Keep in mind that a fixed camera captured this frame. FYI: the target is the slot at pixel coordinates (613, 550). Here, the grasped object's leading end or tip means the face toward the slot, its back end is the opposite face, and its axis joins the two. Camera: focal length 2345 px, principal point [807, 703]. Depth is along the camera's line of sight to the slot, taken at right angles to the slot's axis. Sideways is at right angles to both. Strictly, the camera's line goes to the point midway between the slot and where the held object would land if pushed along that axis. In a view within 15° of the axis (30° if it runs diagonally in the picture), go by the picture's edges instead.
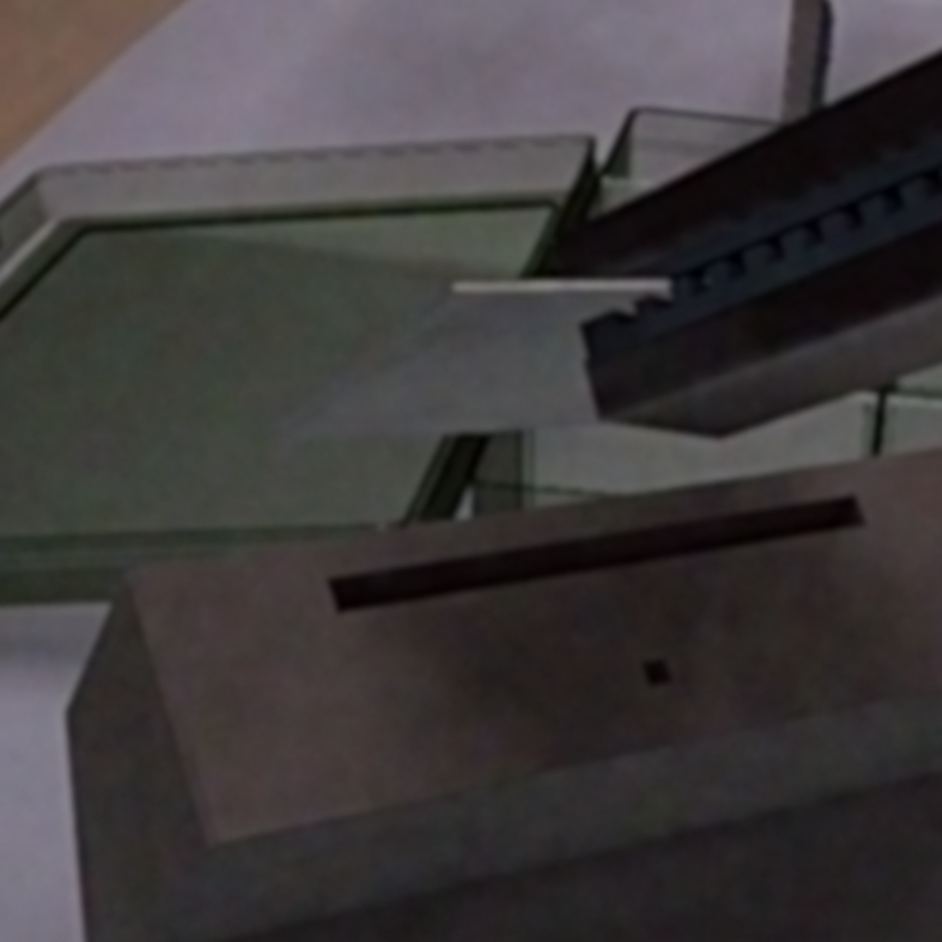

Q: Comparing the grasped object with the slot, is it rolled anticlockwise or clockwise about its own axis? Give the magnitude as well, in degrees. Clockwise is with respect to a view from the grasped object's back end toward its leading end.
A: 1 degree clockwise

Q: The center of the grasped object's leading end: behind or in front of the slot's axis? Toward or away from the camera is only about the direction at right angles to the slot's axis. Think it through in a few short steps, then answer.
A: Leading end at [531, 424], slot at [613, 550]
Gap along the axis ≈ 7.7 mm
Pushed straight in, it lands at [507, 457]
Its miss has a component of 10.2 px away from the viewer
Scale that way ≈ 7.63 px/mm
Offset = 10.2 / 7.63 = 1.3 mm
So: Behind

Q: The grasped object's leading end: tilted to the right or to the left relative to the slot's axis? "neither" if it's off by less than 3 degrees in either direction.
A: Left
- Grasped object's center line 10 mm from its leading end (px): [580, 392]
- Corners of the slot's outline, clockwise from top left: [325, 577], [855, 493], [867, 525], [337, 614]
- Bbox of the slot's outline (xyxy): [325, 493, 867, 614]
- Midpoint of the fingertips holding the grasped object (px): [648, 339]
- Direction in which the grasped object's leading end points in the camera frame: [-0.60, 0.23, 0.77]
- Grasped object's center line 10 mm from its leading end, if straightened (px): [562, 377]
